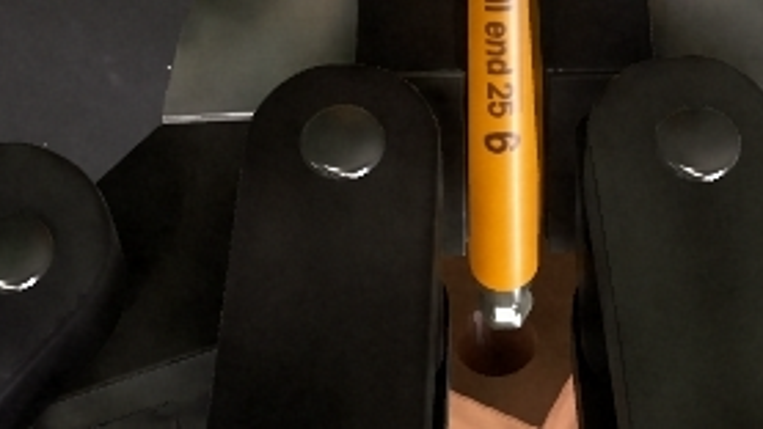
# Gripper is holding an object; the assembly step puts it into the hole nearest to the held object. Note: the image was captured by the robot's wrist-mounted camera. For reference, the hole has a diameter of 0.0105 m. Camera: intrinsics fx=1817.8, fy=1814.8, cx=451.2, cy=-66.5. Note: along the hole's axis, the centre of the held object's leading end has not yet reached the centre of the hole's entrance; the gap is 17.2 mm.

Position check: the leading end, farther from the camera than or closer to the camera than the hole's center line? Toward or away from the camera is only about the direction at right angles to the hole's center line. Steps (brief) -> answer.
Leading end at (505, 310), hole at (495, 341)
Gap along the axis ≈ 17.2 mm
Pushed straight in, it lands at (508, 393)
Its miss has a component of 53.0 px closer to the camera
Scale that way ≈ 6.84 px/mm
Offset = 53.0 / 6.84 = 7.7 mm
Answer: closer
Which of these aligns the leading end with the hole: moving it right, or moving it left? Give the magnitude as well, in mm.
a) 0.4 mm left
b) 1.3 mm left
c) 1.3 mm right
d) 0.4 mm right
b
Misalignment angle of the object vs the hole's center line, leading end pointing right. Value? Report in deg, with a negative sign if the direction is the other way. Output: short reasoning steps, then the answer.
Leading end at (505, 310)
50 mm back along its center line: (500, 64)
If it were straight, that would be at (493, 7)
The difference has a component of 5.1 px right
At about 10.37 px/mm, that's 5.1 / 10.37 = 0.5 mm
Its tail end leans asin(0.5 / 50) = 1° that way, so its leading end points left
Answer: -1
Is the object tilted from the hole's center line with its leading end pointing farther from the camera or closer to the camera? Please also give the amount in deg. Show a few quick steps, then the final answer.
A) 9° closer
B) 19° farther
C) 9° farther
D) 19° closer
If it were straight, the object would be seen about 36° from end-on
It's seen about 27° from end-on
Its tail end leans 36 - 27 = 9° closer to the camera, so its leading end points farther from the camera
Answer: C
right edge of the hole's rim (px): (537, 339)
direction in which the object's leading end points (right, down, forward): [0.03, 0.63, 0.78]
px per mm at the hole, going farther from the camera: 6.7
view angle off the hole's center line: 35°
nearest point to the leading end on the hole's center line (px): (492, 257)
